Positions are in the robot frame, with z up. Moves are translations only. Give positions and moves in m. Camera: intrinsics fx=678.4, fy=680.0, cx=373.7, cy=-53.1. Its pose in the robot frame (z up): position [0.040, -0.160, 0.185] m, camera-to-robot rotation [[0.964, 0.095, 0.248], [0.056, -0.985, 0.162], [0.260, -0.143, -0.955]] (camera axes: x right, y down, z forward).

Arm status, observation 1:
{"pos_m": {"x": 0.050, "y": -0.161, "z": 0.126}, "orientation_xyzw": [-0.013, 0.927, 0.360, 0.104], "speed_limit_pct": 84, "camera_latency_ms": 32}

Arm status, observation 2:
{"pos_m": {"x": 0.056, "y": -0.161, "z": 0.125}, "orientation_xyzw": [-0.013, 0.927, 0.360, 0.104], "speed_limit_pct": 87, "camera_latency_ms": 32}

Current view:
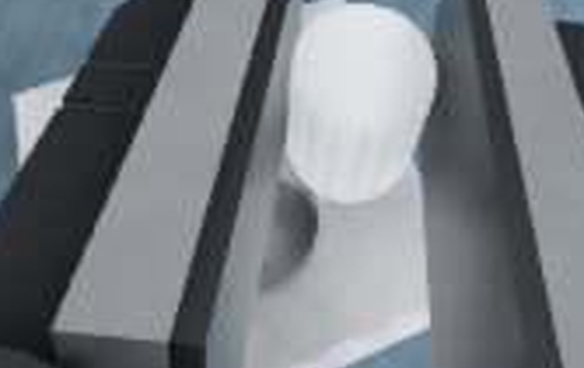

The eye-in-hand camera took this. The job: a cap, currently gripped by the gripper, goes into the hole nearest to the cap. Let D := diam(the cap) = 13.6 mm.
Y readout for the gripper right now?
-0.161
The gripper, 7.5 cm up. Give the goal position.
{"x": 0.056, "y": -0.161, "z": 0.200}
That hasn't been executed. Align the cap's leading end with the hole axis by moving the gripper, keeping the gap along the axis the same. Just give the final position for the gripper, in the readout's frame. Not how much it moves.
{"x": 0.043, "y": -0.163, "z": 0.123}
